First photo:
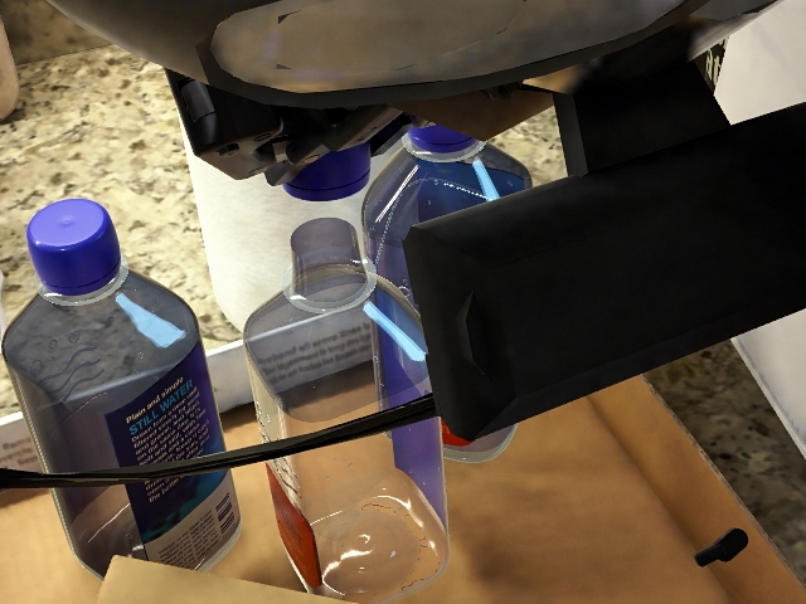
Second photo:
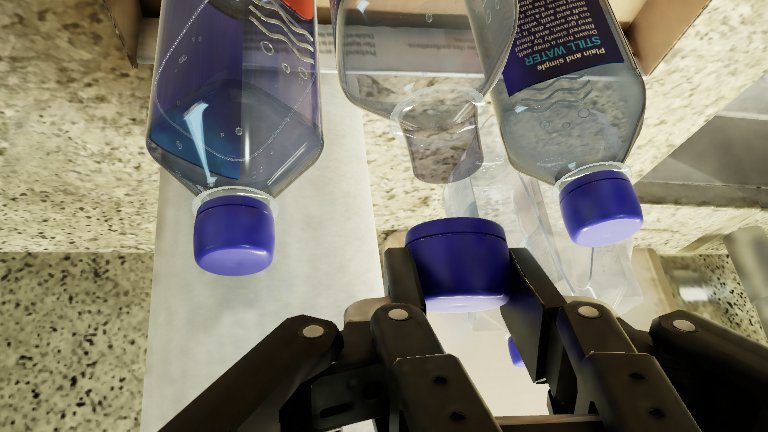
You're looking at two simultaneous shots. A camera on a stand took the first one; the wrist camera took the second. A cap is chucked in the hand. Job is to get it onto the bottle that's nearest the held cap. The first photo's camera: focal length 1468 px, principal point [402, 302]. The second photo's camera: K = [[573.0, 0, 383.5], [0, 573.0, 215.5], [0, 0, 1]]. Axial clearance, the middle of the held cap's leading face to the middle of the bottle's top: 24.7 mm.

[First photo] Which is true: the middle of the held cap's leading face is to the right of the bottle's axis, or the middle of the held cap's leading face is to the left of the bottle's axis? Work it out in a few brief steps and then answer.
Leading end at [326, 181], bottle at [323, 238]
Gap along the axis ≈ 24.7 mm
Pushed straight on, it lands at [333, 238]
Its miss has a component of 9.6 px to the right
Scale that way ≈ 2.95 px/mm
Offset = 9.6 / 2.95 = 3.3 mm
Answer: Right

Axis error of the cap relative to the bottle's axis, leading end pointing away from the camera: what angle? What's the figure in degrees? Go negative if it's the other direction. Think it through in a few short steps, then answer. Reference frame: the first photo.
If it were straight, the cap would be seen about 52° from end-on
It's seen about 63° from end-on
Its tail end leans 63 - 52 = 11° further from the camera, so its leading end points nearer to the camera
Answer: -11

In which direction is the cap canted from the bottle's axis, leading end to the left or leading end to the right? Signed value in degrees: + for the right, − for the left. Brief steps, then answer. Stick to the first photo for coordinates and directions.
Leading end at [326, 181]
10 mm back along its center line: [323, 154]
If it were straight, that would be at [323, 157]
The difference has a component of 0.6 px to the right
At about 3.1 px/mm, that's 0.6 / 3.1 = 0.2 mm
Its tail end leans asin(0.2 / 10) = 1° that way, so its leading end points to the left
Answer: -1

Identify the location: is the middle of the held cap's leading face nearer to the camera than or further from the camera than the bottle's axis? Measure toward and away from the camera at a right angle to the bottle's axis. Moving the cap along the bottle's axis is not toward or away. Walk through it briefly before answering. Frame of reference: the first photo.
The first photo: leading end at [326, 181], bottle at [323, 238]
The second photo: leading end at [454, 232], bottle at [448, 165]
Let g be the gap along the axis, d the offset away from the first photo's camera, and s the offset to the right in the first photo
s ≈ 3.2 mm
In the first photo it looks 18.4 mm out along the axis: 0.76 g + 0.65 d = 18.4
In the second photo it looks -2.2 mm across the axis (right is positive): -0.6 d - 0.8 s = -2.2
Solving: g = 24.7 mm, d = -0.6 mm
Answer: Nearer
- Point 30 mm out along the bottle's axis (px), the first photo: [314, 168]
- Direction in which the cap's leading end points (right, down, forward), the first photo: [0.07, 0.85, 0.53]
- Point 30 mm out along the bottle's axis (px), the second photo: [465, 250]
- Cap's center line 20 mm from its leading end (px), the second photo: [458, 299]
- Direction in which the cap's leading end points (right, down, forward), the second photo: [-0.02, -0.95, 0.32]
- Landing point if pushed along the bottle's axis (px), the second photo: [440, 162]

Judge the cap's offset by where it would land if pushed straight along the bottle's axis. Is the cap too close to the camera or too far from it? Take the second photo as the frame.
Too close

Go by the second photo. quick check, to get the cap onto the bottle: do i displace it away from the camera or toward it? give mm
away from the camera, 2.5 mm

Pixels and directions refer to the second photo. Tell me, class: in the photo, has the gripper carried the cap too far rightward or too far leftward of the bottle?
It has carried it too far leftward.

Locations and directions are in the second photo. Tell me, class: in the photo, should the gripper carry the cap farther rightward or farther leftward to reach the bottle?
It should carry it farther rightward.
